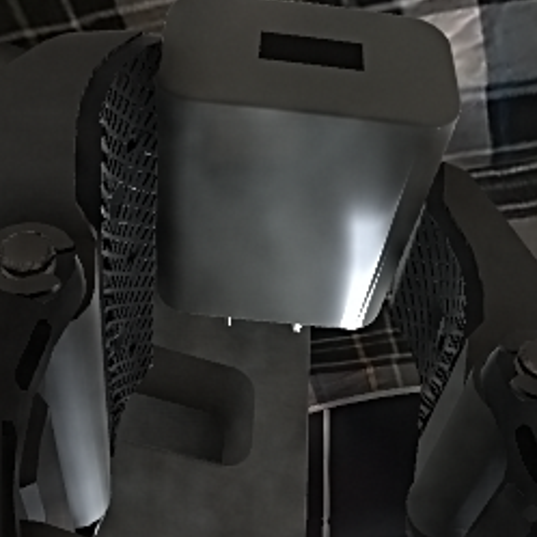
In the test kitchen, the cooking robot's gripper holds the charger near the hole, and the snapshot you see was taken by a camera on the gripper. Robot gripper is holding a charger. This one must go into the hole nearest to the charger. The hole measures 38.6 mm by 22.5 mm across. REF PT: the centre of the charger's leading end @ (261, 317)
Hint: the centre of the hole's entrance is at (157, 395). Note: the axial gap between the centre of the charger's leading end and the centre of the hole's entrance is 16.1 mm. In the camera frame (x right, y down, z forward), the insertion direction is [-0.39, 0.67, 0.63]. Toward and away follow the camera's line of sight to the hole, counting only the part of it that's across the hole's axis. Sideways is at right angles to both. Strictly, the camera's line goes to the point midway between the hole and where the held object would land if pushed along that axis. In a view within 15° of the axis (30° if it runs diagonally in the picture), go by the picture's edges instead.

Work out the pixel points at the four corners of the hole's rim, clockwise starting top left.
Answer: (70, 319), (256, 373), (250, 471), (44, 417)

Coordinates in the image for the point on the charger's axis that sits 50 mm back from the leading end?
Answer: (296, 128)

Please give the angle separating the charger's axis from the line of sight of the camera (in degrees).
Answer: 30.8°

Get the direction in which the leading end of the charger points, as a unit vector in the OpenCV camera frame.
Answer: [-0.12, 0.62, 0.77]

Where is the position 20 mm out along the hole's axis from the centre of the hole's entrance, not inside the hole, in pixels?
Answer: (188, 337)

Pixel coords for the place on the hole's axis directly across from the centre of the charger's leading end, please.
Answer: (181, 349)

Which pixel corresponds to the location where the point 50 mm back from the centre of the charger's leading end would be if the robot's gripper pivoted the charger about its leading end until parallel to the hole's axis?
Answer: (387, 116)

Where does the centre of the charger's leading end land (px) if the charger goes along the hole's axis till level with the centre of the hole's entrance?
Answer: (232, 363)

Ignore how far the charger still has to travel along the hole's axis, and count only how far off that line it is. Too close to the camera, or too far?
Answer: Too far.

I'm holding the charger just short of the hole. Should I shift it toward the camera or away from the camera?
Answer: I should shift it toward the camera.

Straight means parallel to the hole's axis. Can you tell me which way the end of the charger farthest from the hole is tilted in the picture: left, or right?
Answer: Left

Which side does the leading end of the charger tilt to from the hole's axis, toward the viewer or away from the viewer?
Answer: away
